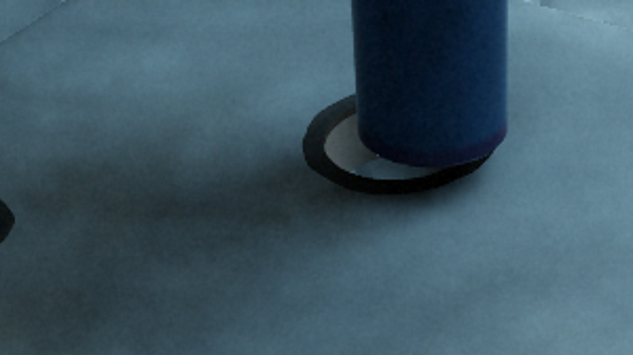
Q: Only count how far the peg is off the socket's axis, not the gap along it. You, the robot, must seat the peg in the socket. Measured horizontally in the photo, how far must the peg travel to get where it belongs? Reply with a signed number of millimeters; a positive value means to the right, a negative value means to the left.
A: -3.6 mm
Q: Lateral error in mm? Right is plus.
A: 3.6 mm
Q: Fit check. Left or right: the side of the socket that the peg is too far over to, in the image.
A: Right
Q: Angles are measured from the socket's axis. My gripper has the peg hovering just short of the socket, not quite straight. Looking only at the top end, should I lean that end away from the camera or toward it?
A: Toward the camera.
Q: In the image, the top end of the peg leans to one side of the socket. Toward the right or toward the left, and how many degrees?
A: Toward the right, 3°
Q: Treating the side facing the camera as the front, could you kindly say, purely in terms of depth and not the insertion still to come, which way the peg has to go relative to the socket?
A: Toward the back
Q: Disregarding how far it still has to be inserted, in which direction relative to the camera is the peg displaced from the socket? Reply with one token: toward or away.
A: toward
